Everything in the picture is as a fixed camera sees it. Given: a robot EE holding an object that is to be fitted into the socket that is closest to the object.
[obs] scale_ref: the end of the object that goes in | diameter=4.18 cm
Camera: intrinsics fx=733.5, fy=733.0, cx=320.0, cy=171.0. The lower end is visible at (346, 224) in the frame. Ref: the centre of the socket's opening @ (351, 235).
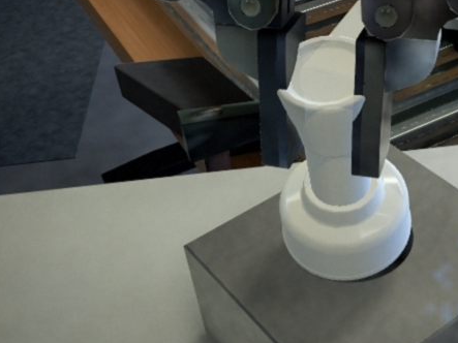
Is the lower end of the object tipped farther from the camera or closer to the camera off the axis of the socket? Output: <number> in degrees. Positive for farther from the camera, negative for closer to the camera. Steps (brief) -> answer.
Lower end at (346, 224)
50 mm back along its center line: (331, 123)
If it were straight, that would be at (339, 97)
The difference has a component of 21.9 px closer to the camera
At about 2.09 px/mm, that's 21.9 / 2.09 = 10.5 mm
Its upper end leans asin(10.5 / 50) = 12° that way, so its lower end points farther from the camera
Answer: 12
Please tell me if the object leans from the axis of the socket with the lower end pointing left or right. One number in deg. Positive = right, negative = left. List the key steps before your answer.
Lower end at (346, 224)
50 mm back along its center line: (331, 123)
If it were straight, that would be at (339, 97)
The difference has a component of 9.1 px left
At about 3.61 px/mm, that's 9.1 / 3.61 = 2.5 mm
Its upper end leans asin(2.5 / 50) = 3° that way, so its lower end points right
Answer: 3
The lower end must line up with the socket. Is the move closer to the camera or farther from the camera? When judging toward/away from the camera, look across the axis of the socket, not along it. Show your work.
Lower end at (346, 224), socket at (351, 235)
Gap along the axis ≈ 12.9 mm
Pushed straight in, it lands at (348, 251)
Its miss has a component of 15.6 px closer to the camera
Scale that way ≈ 2.11 px/mm
Offset = 15.6 / 2.11 = 7.4 mm
Answer: Farther
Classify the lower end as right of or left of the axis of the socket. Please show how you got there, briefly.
Lower end at (346, 224), socket at (351, 235)
Gap along the axis ≈ 12.9 mm
Pushed straight in, it lands at (348, 251)
Its miss has a component of 4.2 px left
Scale that way ≈ 2.93 px/mm
Offset = 4.2 / 2.93 = 1.4 mm
Answer: Left
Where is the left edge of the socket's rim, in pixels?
(290, 238)
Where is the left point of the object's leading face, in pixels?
(283, 229)
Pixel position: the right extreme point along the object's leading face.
(410, 219)
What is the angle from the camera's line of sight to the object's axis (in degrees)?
34
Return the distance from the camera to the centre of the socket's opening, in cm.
25.4 cm
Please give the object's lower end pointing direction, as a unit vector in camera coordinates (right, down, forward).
[0.11, 0.61, 0.79]
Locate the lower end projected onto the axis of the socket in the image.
(350, 208)
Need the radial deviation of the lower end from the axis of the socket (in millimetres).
7.6
